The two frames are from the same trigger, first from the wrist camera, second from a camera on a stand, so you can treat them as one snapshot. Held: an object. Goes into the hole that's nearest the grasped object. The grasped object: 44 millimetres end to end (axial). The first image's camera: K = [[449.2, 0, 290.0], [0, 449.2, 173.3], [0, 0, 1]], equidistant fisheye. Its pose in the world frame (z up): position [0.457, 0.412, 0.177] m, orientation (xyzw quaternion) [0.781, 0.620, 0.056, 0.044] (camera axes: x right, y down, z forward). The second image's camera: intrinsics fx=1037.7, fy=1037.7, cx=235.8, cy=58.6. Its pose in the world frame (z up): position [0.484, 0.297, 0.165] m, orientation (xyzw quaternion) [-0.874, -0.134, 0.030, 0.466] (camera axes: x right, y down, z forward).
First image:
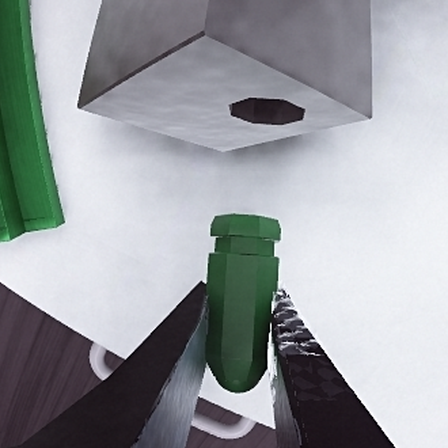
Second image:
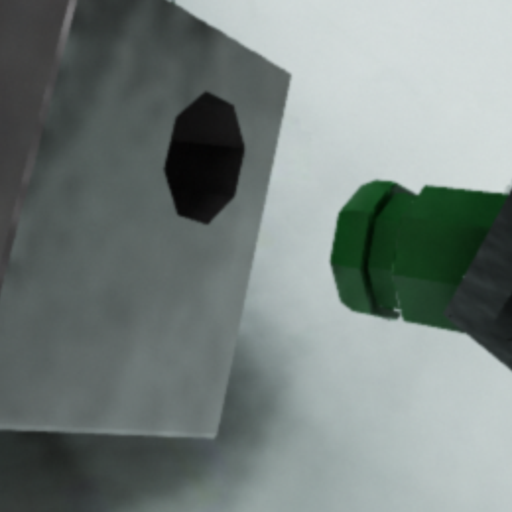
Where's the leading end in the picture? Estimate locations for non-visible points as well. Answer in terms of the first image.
(247, 218)
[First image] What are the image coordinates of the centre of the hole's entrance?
(266, 112)
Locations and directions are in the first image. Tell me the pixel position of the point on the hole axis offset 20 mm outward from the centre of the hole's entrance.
(261, 193)
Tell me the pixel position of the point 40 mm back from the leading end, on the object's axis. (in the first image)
(237, 378)
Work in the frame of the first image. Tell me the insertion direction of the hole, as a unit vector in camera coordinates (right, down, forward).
[0.05, -0.97, 0.22]
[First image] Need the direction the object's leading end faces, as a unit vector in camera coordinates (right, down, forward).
[0.05, -0.97, 0.24]
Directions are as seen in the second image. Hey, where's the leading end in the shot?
(360, 246)
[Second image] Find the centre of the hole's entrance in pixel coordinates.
(206, 158)
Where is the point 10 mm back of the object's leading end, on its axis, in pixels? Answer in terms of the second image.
(429, 257)
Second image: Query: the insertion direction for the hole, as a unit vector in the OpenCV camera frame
[-0.82, -0.04, 0.57]
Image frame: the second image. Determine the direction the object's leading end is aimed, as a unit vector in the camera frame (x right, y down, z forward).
[-0.81, -0.03, 0.58]
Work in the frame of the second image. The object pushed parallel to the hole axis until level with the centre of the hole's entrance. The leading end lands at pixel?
(208, 221)
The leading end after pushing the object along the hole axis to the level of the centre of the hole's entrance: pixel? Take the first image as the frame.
(254, 123)
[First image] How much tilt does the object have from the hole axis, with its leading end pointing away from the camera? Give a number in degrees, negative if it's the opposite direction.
1
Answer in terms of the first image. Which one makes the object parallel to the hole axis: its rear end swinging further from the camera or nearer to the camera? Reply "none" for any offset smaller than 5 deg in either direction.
none
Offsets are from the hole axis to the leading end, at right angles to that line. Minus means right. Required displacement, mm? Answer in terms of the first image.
-3.0 mm
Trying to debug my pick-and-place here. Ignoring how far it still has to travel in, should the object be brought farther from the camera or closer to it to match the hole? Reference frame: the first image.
Closer
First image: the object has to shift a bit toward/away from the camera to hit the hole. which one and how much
toward, 8.9 mm
